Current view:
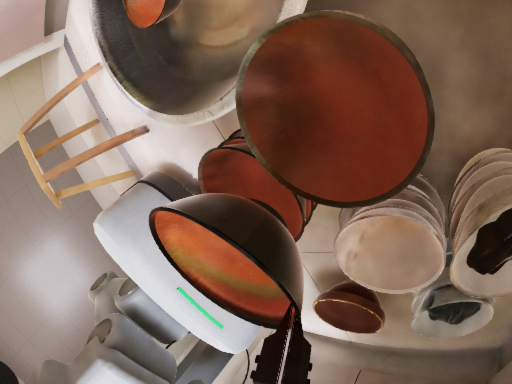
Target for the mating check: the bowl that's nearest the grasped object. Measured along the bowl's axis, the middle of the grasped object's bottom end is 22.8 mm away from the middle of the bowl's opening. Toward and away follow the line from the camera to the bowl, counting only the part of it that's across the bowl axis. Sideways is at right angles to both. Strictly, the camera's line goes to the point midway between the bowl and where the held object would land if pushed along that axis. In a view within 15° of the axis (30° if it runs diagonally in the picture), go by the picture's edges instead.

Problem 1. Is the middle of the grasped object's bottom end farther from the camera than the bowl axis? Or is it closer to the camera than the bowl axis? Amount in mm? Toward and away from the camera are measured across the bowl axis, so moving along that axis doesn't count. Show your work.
Leading end at (261, 223), bowl at (245, 204)
Gap along the axis ≈ 22.8 mm
Pushed straight in, it lands at (274, 205)
Its miss has a component of 17.8 px closer to the camera
Scale that way ≈ 0.65 px/mm
Offset = 17.8 / 0.65 = 27.4 mm
Answer: 27.4 mm closer
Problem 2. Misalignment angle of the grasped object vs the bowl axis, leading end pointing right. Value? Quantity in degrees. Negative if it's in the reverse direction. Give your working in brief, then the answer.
Leading end at (261, 223)
50 mm back along its center line: (224, 269)
If it were straight, that would be at (223, 270)
The difference has a component of 0.3 px right
At about 1.45 px/mm, that's 0.3 / 1.45 = 0.2 mm
Its rear end leans asin(0.2 / 50) = 0° that way
Answer: 0
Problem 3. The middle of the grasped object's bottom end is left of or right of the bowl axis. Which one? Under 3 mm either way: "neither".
Right
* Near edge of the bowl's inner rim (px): (271, 168)
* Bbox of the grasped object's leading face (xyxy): [235, 197, 289, 245]
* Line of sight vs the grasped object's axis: 56°
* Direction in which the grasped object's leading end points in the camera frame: [0.52, -0.57, 0.64]
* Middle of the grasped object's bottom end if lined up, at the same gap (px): (231, 219)
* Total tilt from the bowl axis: 1°
